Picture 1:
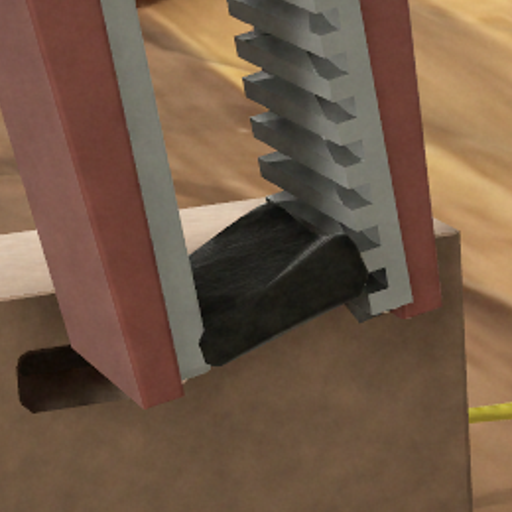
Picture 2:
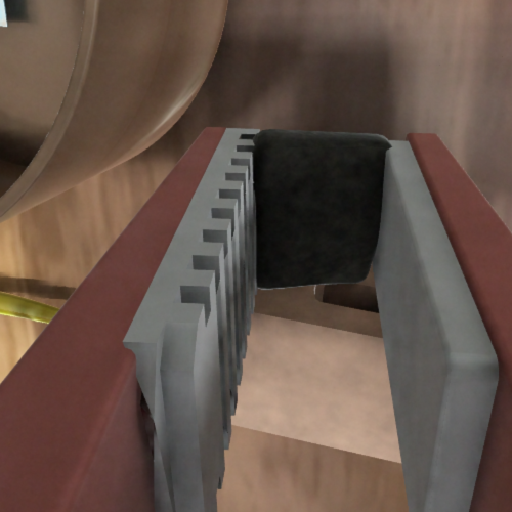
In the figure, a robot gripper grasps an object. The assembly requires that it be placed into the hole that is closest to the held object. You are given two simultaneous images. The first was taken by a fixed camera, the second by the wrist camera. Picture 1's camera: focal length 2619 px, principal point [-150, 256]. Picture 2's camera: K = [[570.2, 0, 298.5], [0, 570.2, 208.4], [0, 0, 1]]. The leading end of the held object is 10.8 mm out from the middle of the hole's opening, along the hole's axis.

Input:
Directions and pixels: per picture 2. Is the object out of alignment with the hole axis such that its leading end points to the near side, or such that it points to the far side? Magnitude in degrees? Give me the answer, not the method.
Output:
1° to the far side
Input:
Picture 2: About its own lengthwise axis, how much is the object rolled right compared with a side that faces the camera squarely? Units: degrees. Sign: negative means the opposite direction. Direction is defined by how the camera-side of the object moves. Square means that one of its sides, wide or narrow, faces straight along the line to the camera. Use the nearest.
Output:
14
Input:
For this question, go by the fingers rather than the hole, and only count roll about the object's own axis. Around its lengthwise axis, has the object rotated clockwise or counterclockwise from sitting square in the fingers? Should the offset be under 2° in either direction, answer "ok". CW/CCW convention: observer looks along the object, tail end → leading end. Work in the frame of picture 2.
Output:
Counterclockwise
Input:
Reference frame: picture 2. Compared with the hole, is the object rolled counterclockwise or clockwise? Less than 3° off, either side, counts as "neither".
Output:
Counterclockwise
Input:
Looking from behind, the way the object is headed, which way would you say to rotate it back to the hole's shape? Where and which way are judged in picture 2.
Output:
Clockwise.
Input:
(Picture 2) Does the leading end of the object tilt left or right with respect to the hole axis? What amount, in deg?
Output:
1° left
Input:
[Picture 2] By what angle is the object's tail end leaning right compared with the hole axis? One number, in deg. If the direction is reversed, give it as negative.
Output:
1
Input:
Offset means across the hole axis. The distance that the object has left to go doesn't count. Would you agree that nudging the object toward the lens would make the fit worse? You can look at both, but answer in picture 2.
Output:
Yes
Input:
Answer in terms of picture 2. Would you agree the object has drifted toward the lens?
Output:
Yes
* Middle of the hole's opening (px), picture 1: [102, 371]
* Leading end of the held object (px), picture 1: [208, 261]
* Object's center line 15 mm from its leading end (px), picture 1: [258, 294]
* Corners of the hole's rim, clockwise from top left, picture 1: [14, 352], [184, 327], [188, 389], [20, 415]
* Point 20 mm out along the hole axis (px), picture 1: [163, 427]
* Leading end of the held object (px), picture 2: [309, 281]
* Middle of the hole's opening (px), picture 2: [367, 298]
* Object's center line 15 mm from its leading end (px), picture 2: [322, 184]
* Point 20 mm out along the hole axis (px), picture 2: [387, 189]
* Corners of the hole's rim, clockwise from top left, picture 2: [317, 276], [421, 295], [421, 321], [310, 300]
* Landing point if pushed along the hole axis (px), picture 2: [302, 340]
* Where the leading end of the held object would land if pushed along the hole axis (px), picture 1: [173, 237]
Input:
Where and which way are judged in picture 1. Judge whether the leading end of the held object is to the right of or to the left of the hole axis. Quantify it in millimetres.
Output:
7 mm right
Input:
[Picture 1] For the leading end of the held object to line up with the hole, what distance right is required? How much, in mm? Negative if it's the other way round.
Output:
-7
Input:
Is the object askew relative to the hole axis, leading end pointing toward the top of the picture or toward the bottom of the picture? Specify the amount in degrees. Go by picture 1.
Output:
1° down
